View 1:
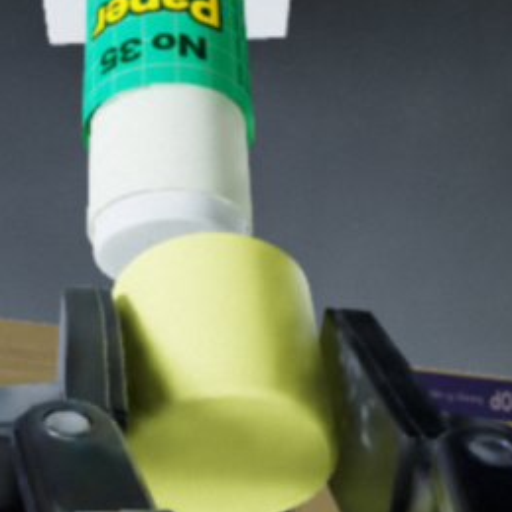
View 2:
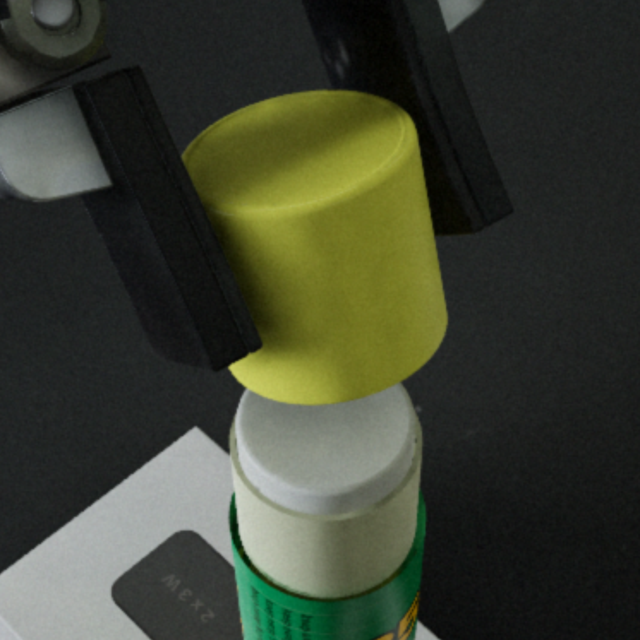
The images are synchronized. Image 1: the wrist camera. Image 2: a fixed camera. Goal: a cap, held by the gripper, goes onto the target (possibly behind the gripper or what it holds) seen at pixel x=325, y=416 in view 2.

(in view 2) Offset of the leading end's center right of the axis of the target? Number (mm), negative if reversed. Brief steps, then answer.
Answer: Leading end at (335, 331), target at (325, 416)
Gap along the axis ≈ 10.1 mm
Pushed straight on, it lands at (335, 377)
Its miss has a component of 10.6 px right
Scale that way ≈ 7.21 px/mm
Offset = 10.6 / 7.21 = 1.5 mm
Answer: 1.5

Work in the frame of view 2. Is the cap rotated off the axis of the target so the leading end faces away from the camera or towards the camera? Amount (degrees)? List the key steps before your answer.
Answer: If it were straight, the cap would be seen about 40° from end-on
It's seen about 53° from end-on
Its tail end leans 53 - 40 = 13° away from the camera, so its leading end points towards the camera
Answer: 13° towards

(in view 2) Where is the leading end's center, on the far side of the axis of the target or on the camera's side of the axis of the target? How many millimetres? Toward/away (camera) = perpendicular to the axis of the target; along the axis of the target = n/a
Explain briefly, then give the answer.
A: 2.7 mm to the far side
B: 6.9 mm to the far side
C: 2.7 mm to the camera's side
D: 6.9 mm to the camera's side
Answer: View 2: leading end at (335, 331), target at (325, 416)
View 1: leading end at (209, 303), target at (170, 258)
Let g be the gap along the axis, d the offset away from view 2's camera, and s the offset to the right in view 2
s ≈ 1.5 mm
In view 2 it looks 11.5 mm out along the axis: 0.59 g + 0.81 d - 0.01 s = 11.5
In view 1 it looks 6.9 mm out along the axis: 0.87 g - 0.35 d + 0.35 s = 6.9
Solving: g = 10.1 mm, d = 6.9 mm
Answer: B

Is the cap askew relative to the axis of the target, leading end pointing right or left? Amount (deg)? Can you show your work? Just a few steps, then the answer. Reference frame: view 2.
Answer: Leading end at (335, 331)
20 mm back along its center line: (307, 206)
If it were straight, that would be at (334, 226)
The difference has a component of 26.8 px left
At about 8.04 px/mm, that's 26.8 / 8.04 = 3.3 mm
Its tail end leans asin(3.3 / 20) = 9° that way, so its leading end points right
Answer: 9° right
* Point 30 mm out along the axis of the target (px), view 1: (174, 437)
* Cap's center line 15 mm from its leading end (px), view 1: (217, 380)
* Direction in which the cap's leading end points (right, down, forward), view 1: [0.03, -0.62, 0.78]
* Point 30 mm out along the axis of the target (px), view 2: (322, 267)
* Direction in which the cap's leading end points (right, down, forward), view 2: [0.19, 0.80, 0.57]
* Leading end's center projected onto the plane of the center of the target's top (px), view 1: (207, 246)
